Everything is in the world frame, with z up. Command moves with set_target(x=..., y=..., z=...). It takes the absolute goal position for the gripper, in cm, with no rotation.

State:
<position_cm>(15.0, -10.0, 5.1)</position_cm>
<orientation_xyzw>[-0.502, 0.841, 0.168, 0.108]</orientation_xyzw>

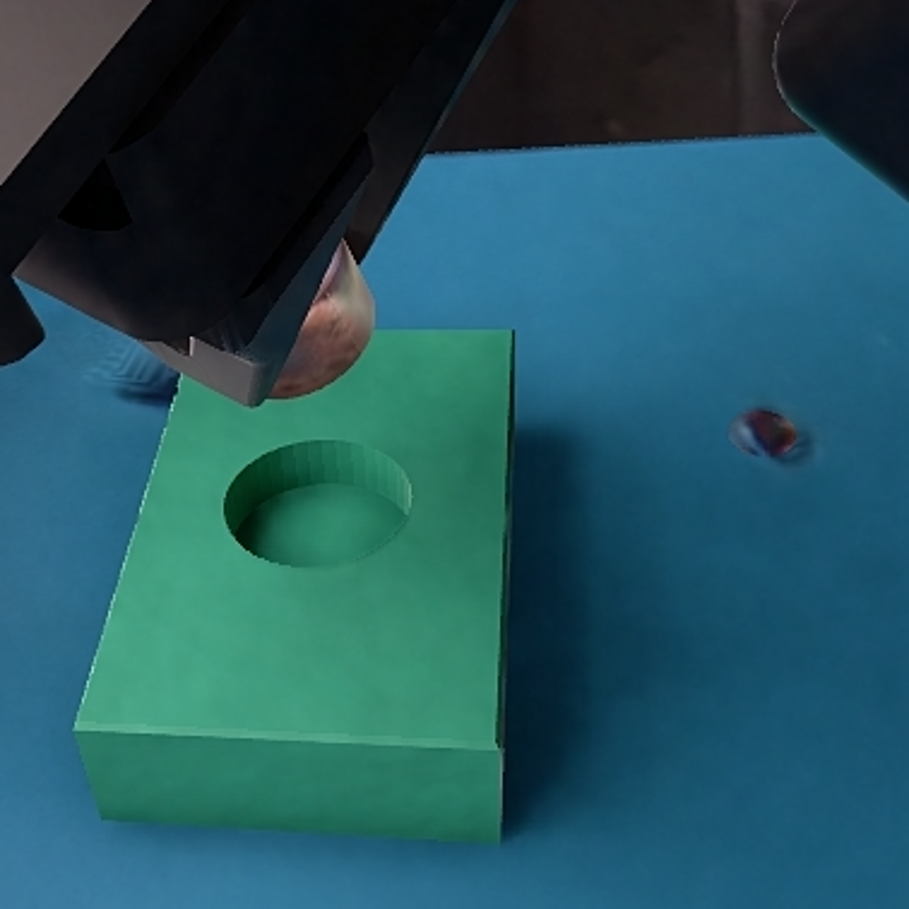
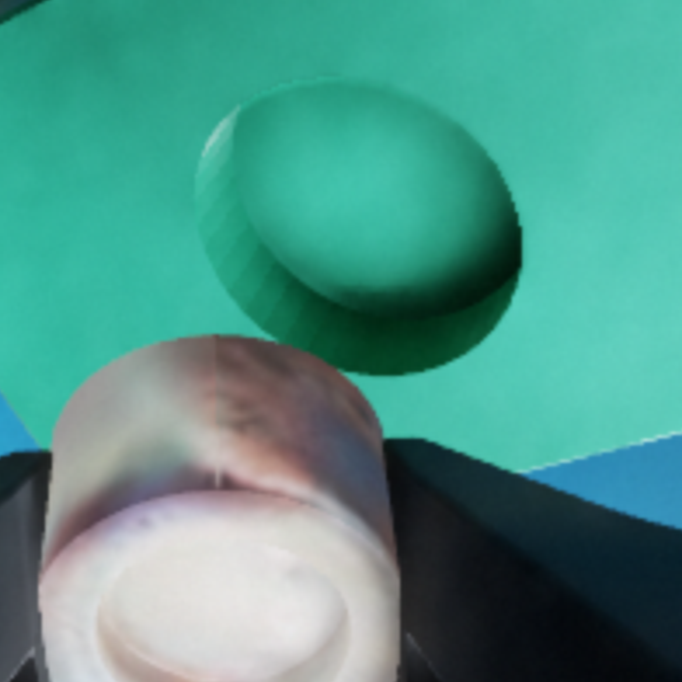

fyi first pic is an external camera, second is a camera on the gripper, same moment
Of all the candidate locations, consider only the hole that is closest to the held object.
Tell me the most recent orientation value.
[-0.502, 0.841, 0.168, 0.108]

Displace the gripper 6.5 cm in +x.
set_target(x=21.5, y=-10.0, z=5.1)
